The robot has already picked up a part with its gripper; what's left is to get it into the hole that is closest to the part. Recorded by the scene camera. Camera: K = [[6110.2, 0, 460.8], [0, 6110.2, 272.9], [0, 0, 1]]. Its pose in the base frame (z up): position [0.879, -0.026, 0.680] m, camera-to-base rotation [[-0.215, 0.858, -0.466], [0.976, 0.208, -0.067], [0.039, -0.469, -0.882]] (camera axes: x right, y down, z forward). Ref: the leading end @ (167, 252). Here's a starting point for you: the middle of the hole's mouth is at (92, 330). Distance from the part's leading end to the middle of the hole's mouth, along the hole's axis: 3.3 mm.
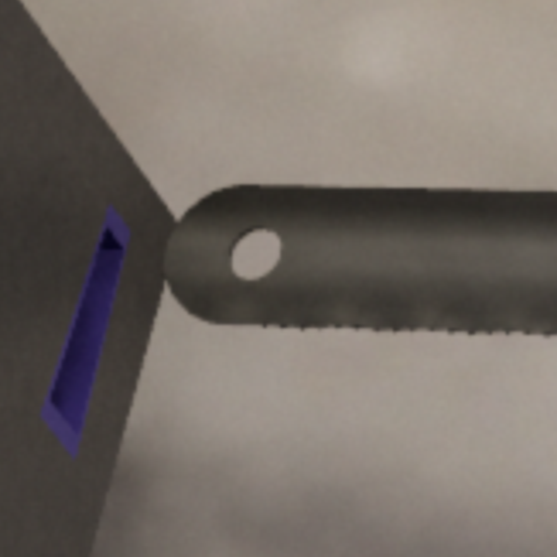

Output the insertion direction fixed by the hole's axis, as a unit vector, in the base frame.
[0.00, -0.93, -0.38]
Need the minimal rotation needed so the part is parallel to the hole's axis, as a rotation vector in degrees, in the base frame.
[0, 0, 1]
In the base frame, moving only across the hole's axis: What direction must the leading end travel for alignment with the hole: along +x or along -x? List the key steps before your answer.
Move toward the bottom of the picture ≈ 5.5 mm, along [0.86, 0.19, -0.47]
Move to the far side ≈ -4.8 mm, along [-0.50, 0.33, -0.80]
x: 5.5 × 0.86 + -4.8 × -0.5 = 7.1 mm
=> +x
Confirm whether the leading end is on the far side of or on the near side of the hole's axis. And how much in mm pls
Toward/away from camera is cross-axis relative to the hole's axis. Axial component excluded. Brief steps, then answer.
Leading end at (167, 252), hole at (92, 330)
Gap along the axis ≈ 3.3 mm
Pushed straight in, it lands at (125, 251)
Its miss has a component of 31.4 px to the far side
Scale that way ≈ 6.47 px/mm
Offset = 31.4 / 6.47 = 4.9 mm
=> far side, 4.9 mm
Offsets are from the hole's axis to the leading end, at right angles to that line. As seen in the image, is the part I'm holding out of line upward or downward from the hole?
upward
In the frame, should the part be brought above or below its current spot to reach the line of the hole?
Below
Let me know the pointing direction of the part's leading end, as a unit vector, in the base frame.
[-0.01, -0.93, -0.38]
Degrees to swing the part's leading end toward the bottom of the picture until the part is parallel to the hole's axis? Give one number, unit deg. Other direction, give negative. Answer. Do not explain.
0
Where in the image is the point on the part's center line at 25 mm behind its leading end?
(498, 260)
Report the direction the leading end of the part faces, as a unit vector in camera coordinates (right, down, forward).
[-0.92, -0.02, 0.40]
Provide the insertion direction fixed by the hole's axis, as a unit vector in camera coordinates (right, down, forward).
[-0.92, -0.02, 0.39]
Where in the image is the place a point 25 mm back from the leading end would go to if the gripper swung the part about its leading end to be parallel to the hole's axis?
(499, 257)
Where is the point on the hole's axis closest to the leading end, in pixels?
(135, 331)
